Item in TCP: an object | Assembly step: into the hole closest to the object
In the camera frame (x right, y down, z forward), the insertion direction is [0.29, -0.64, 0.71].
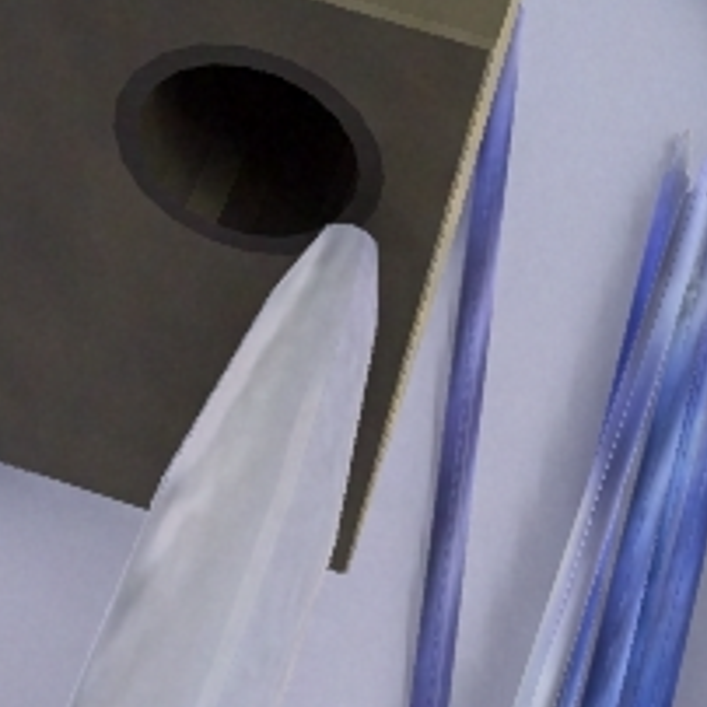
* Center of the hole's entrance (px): (246, 153)
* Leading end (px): (349, 242)
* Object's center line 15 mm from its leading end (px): (265, 466)
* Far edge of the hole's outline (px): (220, 226)
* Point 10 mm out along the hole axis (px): (192, 280)
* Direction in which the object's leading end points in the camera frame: [0.32, -0.73, 0.60]
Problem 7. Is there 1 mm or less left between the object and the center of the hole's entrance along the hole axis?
Yes
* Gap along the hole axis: 0.7 mm
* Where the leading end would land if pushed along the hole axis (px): (352, 233)
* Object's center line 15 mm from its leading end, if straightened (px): (276, 445)
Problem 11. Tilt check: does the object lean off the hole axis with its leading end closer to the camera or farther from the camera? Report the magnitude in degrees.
8° closer
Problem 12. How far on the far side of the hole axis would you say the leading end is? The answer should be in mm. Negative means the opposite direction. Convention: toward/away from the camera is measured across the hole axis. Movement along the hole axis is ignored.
2.9
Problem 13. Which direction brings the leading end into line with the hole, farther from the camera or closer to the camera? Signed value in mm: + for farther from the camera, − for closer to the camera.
-2.9
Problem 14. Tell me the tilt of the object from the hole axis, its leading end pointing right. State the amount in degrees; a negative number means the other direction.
0
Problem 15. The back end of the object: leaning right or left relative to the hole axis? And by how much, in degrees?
0°
